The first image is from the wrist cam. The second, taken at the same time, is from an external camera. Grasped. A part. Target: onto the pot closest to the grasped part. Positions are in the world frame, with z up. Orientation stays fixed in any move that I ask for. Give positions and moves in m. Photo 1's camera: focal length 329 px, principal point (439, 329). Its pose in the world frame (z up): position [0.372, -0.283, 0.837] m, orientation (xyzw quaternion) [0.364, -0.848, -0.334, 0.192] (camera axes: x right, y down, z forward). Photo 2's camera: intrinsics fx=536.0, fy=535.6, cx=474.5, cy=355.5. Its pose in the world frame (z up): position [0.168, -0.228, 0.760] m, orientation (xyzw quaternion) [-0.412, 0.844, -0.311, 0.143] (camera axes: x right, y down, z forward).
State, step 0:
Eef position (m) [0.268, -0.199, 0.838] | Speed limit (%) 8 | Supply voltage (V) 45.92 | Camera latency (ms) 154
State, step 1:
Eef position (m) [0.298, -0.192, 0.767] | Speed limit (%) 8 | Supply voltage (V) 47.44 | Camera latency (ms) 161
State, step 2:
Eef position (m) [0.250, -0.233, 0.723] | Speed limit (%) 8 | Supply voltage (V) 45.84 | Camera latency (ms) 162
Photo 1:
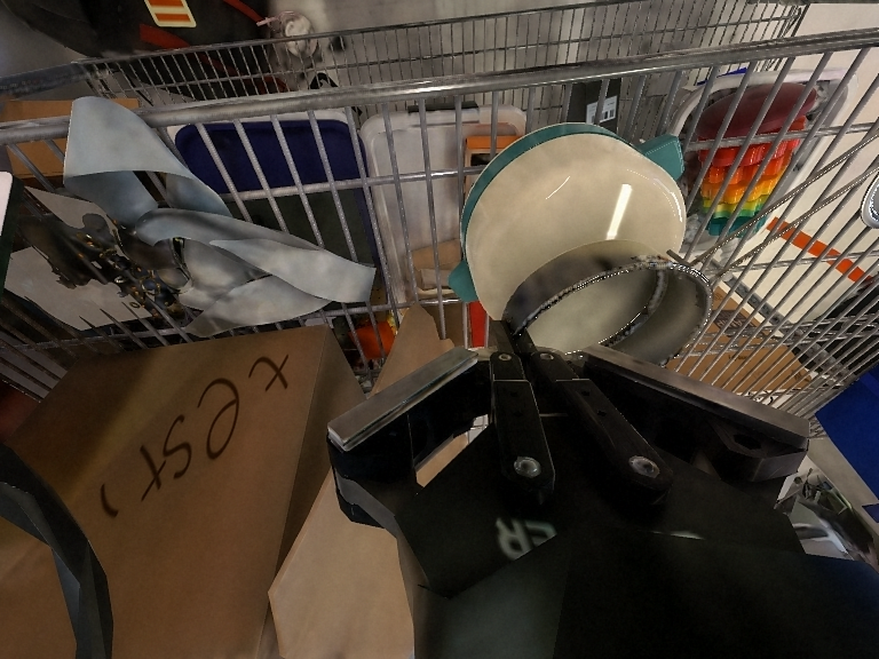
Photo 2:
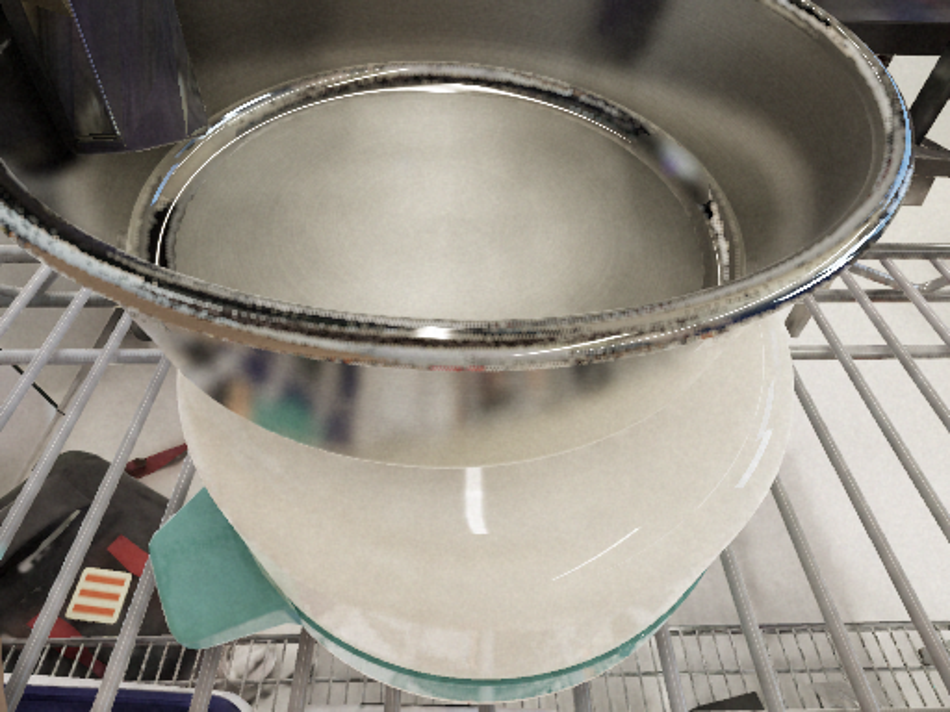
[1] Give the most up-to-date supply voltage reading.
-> 45.84 V
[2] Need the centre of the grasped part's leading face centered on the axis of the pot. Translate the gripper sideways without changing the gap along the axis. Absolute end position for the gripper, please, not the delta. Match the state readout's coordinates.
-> [0.251, -0.243, 0.723]
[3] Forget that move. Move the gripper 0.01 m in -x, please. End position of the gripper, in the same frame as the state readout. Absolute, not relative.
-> [0.240, -0.233, 0.723]
